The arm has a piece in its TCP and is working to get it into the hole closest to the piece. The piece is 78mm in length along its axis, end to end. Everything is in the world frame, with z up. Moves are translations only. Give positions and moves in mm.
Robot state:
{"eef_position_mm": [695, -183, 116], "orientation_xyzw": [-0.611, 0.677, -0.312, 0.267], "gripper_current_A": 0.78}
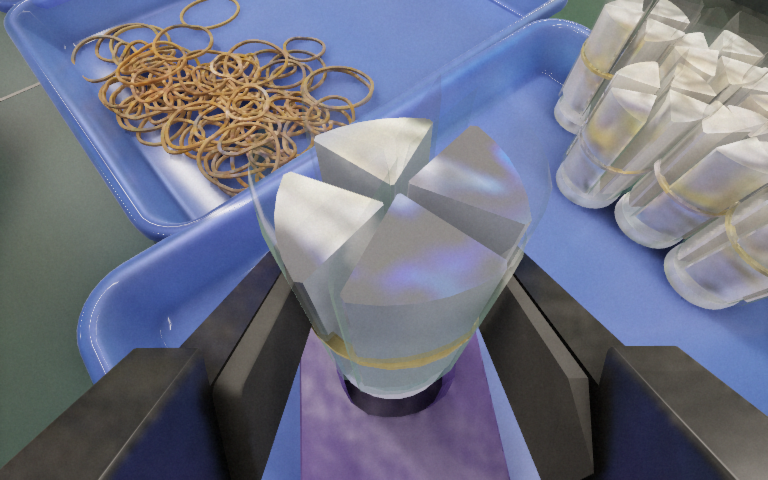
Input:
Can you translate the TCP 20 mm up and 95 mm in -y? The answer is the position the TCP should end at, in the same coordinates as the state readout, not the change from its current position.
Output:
[695, -278, 136]
